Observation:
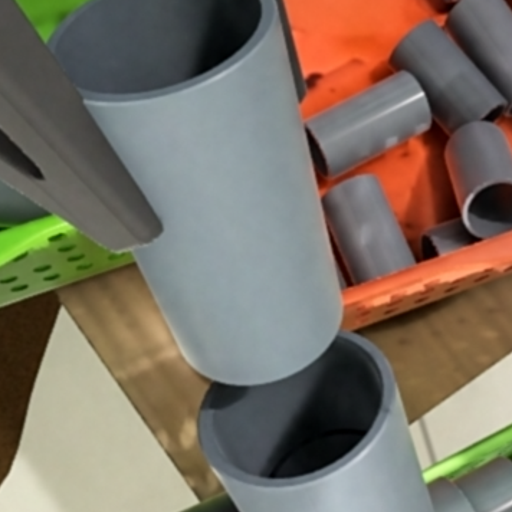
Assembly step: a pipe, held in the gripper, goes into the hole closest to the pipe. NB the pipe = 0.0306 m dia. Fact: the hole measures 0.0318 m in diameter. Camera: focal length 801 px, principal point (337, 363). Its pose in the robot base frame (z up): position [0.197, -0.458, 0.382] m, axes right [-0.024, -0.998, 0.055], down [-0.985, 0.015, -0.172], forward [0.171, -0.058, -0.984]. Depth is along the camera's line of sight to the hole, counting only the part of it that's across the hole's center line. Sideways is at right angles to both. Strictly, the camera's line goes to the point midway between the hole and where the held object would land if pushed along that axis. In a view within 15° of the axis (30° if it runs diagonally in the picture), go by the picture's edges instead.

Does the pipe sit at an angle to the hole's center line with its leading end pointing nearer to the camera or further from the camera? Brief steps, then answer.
Leading end at (259, 317)
50 mm back along its center line: (173, 73)
If it were straight, that would be at (146, 65)
The difference has a component of 15.8 px nearer to the camera
At about 3.3 px/mm, that's 15.8 / 3.3 = 4.8 mm
Its rear end leans asin(4.8 / 50) = 6° that way, so its leading end points further from the camera
Final answer: further

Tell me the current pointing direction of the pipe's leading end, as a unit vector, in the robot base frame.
[-0.46, -0.19, -0.87]

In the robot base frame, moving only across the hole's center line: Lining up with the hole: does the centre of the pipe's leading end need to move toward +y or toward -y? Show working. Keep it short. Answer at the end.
Move to the right ≈ -0.7 mm, along [0.40, -0.92, 0.05]
Move further from the camera ≈ -10.6 mm, along [0.76, 0.30, -0.58]
y: -0.7 × -0.92 + -10.6 × 0.3 = -2.5 mm
Final answer: -y

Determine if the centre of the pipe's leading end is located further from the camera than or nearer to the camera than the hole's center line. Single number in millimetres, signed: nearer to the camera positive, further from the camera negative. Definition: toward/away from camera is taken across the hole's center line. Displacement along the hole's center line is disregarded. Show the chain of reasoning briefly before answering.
Leading end at (259, 317), hole at (293, 401)
Gap along the axis ≈ 12.8 mm
Pushed straight in, it lands at (280, 362)
Its miss has a component of 40.8 px further from the camera
Scale that way ≈ 3.86 px/mm
Offset = 40.8 / 3.86 = 10.6 mm
Final answer: -10.6

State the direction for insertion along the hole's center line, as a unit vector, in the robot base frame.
[-0.51, -0.27, -0.82]

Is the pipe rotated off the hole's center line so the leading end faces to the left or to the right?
left

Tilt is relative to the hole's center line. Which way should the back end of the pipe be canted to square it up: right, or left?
It should be canted left.
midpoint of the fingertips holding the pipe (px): (214, 174)
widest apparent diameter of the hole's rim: 180 px
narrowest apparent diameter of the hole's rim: 134 px
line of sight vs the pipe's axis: 43°
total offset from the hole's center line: 10.6 mm
